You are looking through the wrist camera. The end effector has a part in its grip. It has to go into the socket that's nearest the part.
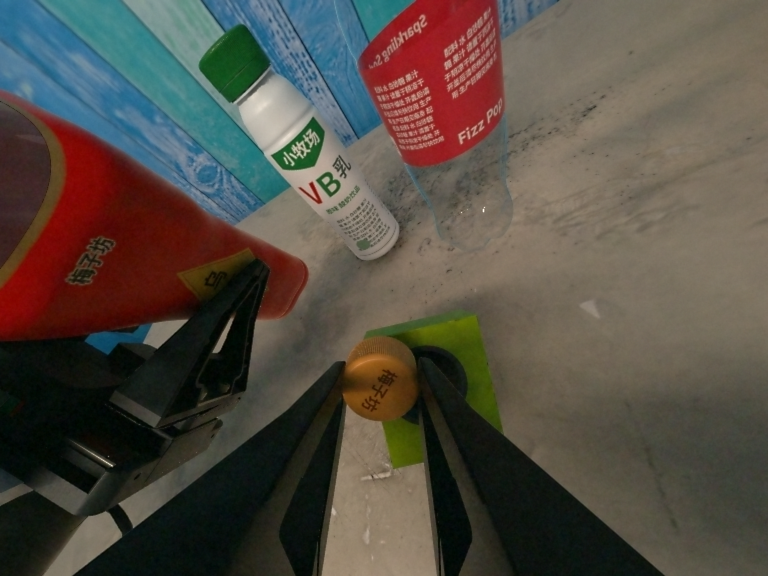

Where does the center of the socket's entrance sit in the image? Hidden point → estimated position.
(426, 385)

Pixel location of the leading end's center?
(381, 367)

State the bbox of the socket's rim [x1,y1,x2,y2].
[391, 351, 462, 420]

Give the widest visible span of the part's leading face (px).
69 px

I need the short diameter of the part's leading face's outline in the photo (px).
61 px

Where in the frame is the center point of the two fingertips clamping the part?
(381, 371)

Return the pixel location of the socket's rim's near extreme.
(420, 351)

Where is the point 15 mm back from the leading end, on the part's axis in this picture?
(379, 390)

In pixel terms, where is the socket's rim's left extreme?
(392, 392)

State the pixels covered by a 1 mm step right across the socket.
2.1

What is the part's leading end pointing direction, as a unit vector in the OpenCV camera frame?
[0.02, -0.25, 0.97]

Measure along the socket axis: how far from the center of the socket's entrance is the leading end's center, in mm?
7.7 mm

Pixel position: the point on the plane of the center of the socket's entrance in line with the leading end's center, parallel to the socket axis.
(381, 361)

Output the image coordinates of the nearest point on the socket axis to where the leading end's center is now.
(429, 393)

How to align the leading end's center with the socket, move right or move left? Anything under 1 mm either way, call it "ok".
Right

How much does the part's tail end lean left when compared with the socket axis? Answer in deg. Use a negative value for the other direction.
3

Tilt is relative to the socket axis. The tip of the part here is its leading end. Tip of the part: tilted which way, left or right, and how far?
3° to the right

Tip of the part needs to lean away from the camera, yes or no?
Yes

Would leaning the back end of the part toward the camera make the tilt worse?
No

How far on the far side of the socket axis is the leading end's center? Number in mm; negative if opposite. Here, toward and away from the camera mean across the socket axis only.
-15.3
